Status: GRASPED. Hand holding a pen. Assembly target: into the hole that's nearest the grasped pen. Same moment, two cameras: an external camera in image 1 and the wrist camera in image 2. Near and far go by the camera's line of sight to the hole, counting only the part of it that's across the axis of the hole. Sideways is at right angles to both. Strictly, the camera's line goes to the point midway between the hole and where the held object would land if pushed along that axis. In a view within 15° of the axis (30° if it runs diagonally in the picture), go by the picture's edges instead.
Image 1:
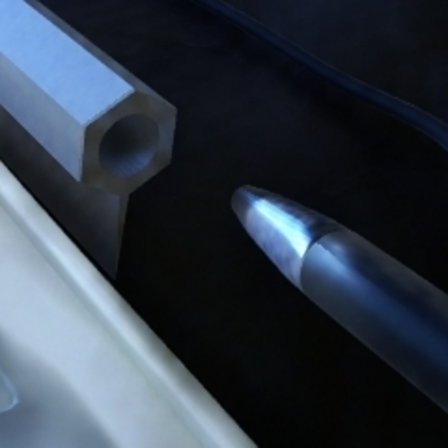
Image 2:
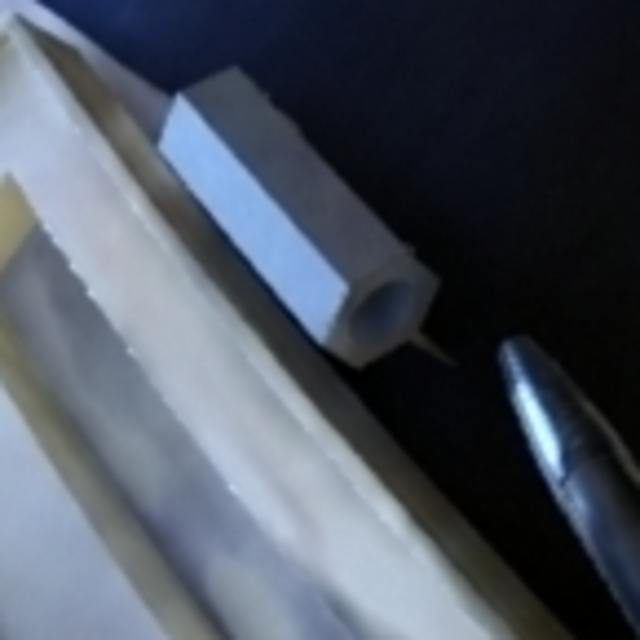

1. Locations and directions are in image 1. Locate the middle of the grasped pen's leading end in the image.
(244, 199)

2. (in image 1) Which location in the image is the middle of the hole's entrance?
(129, 145)

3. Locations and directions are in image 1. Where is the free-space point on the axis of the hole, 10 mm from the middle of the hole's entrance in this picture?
(168, 179)

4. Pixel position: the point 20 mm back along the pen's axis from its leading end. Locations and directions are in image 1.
(325, 260)

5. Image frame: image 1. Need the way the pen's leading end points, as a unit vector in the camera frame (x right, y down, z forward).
[-0.39, -0.30, 0.87]

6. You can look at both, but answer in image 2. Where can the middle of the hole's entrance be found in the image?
(383, 313)

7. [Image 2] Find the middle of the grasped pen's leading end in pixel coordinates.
(515, 348)

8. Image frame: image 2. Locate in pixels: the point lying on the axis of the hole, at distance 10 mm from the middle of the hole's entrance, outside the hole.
(429, 364)

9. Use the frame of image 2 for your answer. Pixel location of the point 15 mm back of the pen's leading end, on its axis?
(570, 439)

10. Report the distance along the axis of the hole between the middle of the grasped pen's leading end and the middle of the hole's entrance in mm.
16 mm

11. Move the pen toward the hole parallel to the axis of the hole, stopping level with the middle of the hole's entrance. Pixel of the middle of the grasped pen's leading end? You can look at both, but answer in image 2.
(437, 267)

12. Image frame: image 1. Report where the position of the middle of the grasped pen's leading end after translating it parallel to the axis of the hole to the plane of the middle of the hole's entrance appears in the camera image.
(178, 145)

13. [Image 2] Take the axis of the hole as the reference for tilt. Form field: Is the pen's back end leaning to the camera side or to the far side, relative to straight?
The back end leans 9° to the camera side.

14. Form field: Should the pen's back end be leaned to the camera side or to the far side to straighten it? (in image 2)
The back end should be leaned 9° to the far side.

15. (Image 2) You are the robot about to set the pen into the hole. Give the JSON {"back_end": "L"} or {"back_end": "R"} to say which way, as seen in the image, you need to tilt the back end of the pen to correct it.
{"back_end": "R"}

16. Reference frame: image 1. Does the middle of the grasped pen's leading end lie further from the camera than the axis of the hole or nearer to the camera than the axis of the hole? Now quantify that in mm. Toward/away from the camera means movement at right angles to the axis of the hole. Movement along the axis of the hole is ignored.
7 mm further

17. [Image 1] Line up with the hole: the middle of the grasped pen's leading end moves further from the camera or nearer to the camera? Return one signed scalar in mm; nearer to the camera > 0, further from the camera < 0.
7
